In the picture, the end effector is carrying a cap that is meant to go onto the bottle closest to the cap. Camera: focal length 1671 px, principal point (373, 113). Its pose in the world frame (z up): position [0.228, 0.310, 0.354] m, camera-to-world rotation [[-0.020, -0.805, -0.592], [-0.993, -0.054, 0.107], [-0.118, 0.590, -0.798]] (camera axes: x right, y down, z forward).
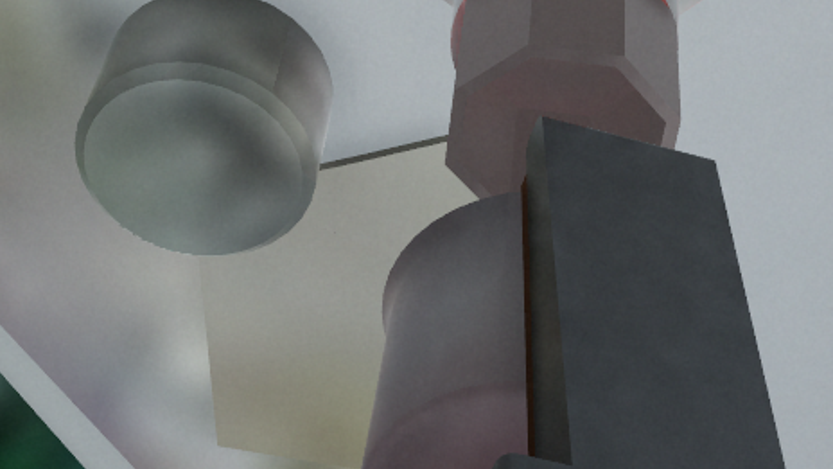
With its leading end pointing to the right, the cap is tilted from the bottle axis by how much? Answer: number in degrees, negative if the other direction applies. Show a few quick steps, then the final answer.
Leading end at (555, 326)
10 mm back along its center line: (549, 407)
If it were straight, that would be at (551, 407)
The difference has a component of 2.4 px to the left
At about 11.81 px/mm, that's 2.4 / 11.81 = 0.2 mm
Its back end leans asin(0.2 / 10) = 1° that way, so its leading end points to the right
Answer: 1

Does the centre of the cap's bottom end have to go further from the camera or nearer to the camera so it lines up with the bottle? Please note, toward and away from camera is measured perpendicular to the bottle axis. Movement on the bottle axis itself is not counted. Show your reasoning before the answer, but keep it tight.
Leading end at (555, 326), bottle at (559, 142)
Gap along the axis ≈ 25.0 mm
Pushed straight on, it lands at (563, 156)
Its miss has a component of 13.6 px further from the camera
Scale that way ≈ 7.81 px/mm
Offset = 13.6 / 7.81 = 1.7 mm
Answer: nearer

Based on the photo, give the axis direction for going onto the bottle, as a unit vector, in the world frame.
[0.00, 0.00, -1.00]

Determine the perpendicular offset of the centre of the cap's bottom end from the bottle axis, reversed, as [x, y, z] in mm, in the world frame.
[1.7, 0.4, 0.0]

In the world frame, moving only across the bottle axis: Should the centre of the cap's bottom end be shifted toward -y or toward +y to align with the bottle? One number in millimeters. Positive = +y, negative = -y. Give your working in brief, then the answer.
Move to the right ≈ -0.4 mm, along [0.01, -1.00, 0.00]
Move further from the camera ≈ -1.7 mm, along [-1.00, -0.01, 0.00]
y: -0.4 × -1.0 + -1.7 × -0.01 = 0.4 mm
Answer: 0.4
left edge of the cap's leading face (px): (381, 313)
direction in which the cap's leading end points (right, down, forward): [0.14, -0.59, 0.79]
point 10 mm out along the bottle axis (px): (556, 205)
